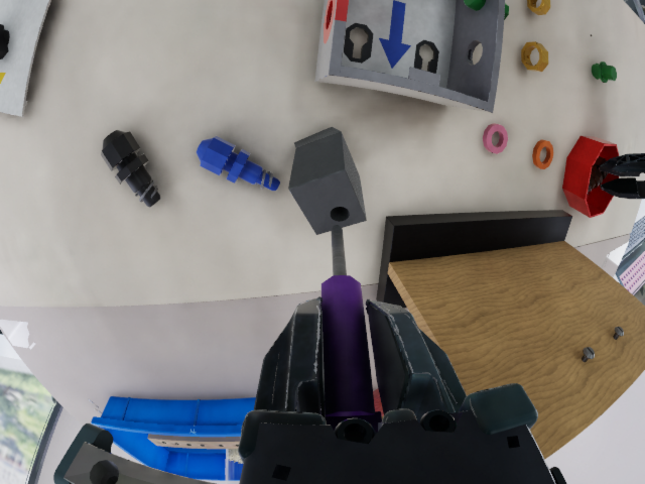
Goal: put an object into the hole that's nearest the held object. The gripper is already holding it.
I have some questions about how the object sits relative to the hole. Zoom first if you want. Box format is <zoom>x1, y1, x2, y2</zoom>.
<zoom>290, 190, 400, 300</zoom>
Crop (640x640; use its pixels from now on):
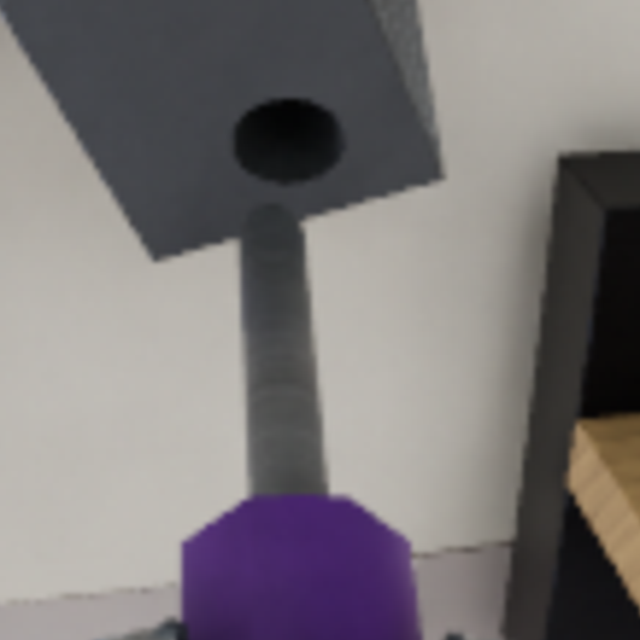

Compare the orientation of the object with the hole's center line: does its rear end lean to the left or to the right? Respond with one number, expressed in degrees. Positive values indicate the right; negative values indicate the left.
1

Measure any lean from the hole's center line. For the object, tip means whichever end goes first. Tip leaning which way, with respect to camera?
Away from the camera.

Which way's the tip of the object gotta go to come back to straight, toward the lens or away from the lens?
Toward

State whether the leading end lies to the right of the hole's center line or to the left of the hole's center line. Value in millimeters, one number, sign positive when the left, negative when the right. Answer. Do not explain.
2.0

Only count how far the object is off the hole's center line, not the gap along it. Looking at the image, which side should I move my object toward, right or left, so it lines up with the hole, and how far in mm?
Right, 2.0 mm
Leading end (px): (269, 217)
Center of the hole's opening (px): (288, 142)
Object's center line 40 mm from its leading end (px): (292, 549)
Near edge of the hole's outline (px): (286, 98)
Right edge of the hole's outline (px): (345, 140)
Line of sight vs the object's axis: 37°
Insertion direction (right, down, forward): [0.01, -0.72, 0.69]
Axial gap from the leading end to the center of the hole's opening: 10.2 mm
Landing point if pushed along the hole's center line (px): (267, 143)
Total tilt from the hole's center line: 7°
